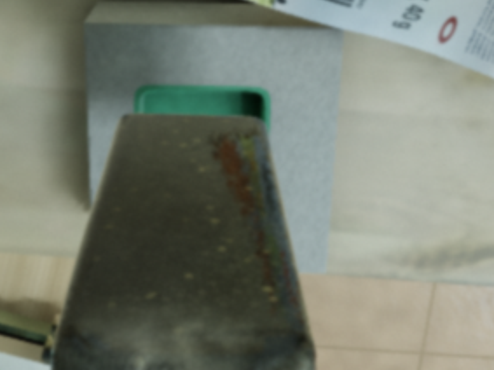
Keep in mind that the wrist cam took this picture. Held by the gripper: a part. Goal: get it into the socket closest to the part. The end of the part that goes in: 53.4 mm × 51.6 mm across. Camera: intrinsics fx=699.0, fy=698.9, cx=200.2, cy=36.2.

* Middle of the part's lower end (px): (190, 177)
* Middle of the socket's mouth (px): (201, 146)
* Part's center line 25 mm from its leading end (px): (189, 214)
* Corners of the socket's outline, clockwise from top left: (138, 89), (266, 91), (261, 201), (140, 198)
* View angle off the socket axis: 25°
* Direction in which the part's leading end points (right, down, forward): [0.00, -0.28, 0.96]
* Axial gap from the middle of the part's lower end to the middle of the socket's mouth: 52.0 mm
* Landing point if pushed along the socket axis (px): (194, 120)
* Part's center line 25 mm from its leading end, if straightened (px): (187, 214)
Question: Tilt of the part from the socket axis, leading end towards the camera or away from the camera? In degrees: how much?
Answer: 0°
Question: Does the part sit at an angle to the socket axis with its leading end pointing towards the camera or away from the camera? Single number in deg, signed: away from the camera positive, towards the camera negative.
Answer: 0
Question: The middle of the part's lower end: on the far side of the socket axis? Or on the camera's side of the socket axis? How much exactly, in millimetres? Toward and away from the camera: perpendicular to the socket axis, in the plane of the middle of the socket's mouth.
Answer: Camera's side, 12.1 mm
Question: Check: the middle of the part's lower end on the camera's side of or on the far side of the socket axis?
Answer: Camera's side
